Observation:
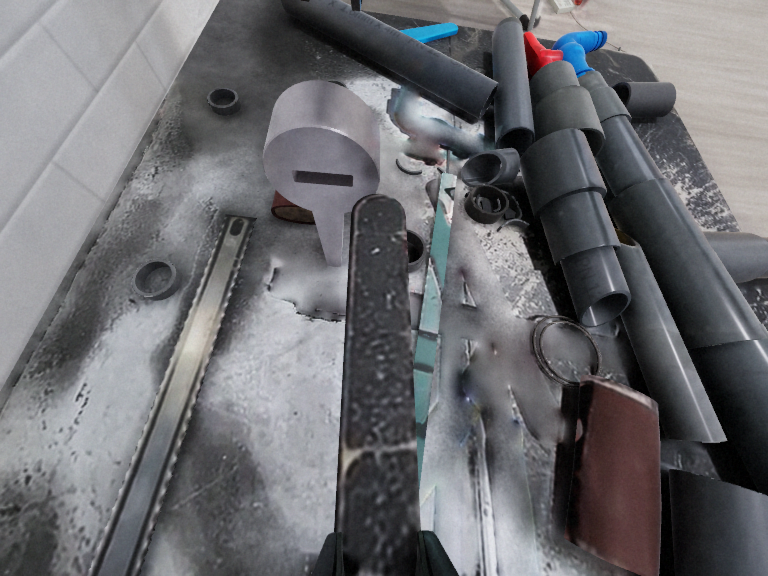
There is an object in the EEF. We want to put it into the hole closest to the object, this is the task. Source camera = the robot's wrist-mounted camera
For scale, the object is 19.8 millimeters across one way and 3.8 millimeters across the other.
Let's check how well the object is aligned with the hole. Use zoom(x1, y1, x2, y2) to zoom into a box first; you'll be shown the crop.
zoom(280, 90, 570, 380)
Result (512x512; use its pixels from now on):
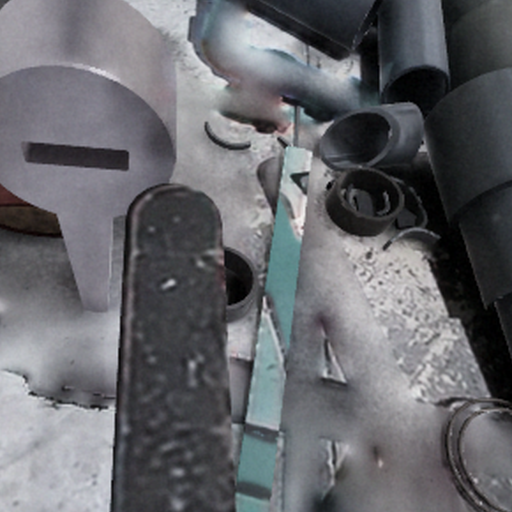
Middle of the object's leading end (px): (174, 187)
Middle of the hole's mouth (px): (76, 156)
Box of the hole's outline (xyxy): [19, 141, 129, 171]
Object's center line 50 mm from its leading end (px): (173, 412)
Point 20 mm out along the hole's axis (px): (67, 236)
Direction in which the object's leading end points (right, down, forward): [-0.01, -0.92, 0.40]
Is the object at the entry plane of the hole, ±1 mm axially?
No
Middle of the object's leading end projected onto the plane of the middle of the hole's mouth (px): (174, 173)
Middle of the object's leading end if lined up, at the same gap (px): (74, 171)
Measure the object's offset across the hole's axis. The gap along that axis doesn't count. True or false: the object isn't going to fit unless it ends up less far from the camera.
True
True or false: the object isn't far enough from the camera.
False
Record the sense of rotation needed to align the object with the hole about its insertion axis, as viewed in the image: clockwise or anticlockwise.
clockwise
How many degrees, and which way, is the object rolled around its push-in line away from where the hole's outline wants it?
3° counterclockwise.
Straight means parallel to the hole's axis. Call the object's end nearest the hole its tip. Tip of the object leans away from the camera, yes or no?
Yes
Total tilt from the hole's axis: 2°
